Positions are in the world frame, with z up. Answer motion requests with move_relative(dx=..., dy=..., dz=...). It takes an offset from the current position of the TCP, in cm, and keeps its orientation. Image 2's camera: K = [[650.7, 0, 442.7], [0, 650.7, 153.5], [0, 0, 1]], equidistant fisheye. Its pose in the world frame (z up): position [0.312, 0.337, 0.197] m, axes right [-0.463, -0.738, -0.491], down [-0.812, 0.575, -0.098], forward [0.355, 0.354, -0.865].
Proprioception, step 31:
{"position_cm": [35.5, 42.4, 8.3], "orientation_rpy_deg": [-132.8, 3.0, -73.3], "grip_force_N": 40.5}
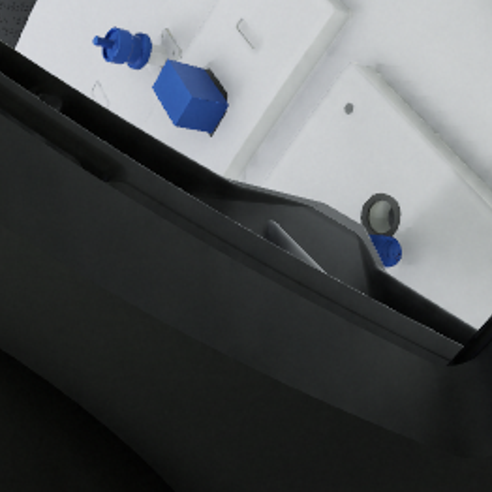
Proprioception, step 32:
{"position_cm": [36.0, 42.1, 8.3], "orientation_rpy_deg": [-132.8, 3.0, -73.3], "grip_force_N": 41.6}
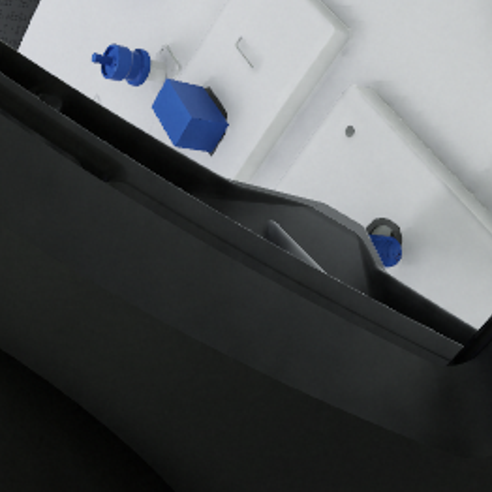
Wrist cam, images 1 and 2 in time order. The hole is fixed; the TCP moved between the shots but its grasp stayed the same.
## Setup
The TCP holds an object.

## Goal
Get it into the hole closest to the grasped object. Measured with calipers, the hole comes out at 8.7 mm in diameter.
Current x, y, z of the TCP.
[36.0, 42.1, 8.3]
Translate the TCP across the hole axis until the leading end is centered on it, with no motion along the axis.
move_relative(dx=0.4, dy=0.2, dz=0.0)
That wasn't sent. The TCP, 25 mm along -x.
move_relative(dx=-2.5, dy=0.0, dz=0.0)
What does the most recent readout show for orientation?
[-132.8, 3.0, -73.3]
